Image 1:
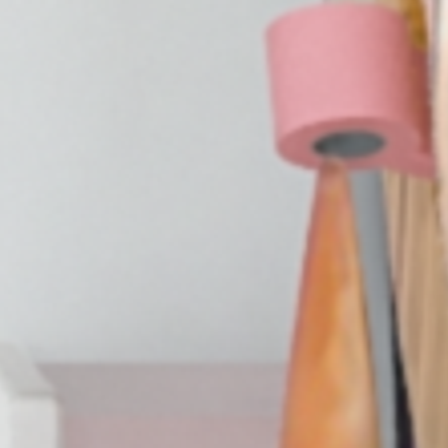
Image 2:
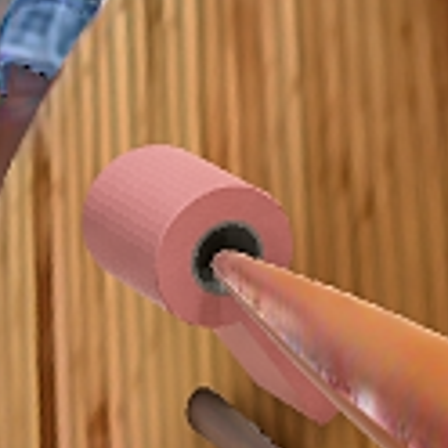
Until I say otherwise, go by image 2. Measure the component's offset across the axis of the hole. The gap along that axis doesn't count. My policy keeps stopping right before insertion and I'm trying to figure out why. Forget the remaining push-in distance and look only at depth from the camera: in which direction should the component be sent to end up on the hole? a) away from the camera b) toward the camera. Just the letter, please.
a
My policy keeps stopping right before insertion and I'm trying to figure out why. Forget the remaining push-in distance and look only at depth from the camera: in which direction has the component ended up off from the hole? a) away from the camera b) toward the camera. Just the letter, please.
b
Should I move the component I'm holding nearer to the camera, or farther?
I should move it farther.
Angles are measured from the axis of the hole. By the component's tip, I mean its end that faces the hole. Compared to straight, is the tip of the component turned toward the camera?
No
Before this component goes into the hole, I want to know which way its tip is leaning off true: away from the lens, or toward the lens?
Away from the lens
